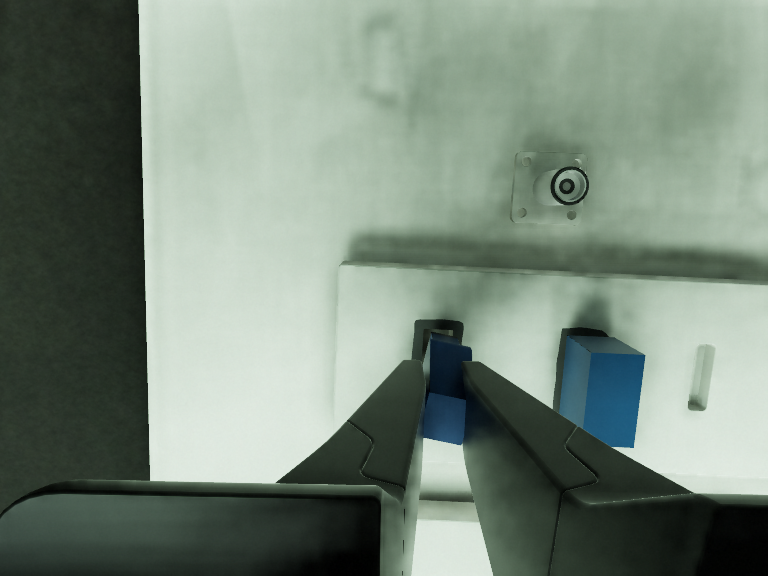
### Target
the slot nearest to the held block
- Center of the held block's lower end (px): [435, 368]
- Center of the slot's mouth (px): [436, 367]
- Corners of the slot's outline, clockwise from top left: [423, 328], [453, 329], [448, 405], [418, 403]
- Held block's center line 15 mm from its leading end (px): [440, 395]
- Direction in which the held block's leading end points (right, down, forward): [0.02, -0.23, 0.97]
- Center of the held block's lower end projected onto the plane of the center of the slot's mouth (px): [434, 367]
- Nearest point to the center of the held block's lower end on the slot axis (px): [436, 368]
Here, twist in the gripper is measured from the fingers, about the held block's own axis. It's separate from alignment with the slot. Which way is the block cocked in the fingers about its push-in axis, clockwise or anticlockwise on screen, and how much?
clockwise, 11.5°
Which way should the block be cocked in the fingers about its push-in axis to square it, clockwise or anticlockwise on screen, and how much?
anticlockwise, 11.5°
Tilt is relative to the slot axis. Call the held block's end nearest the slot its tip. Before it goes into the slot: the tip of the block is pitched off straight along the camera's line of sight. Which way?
Toward the lens
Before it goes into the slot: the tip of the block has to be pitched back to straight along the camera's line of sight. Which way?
Away from the lens
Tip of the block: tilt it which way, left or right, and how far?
2.0° to the left
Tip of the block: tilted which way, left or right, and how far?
2.0° to the right
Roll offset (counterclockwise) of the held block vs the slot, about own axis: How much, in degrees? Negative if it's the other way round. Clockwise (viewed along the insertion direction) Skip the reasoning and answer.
-9.5
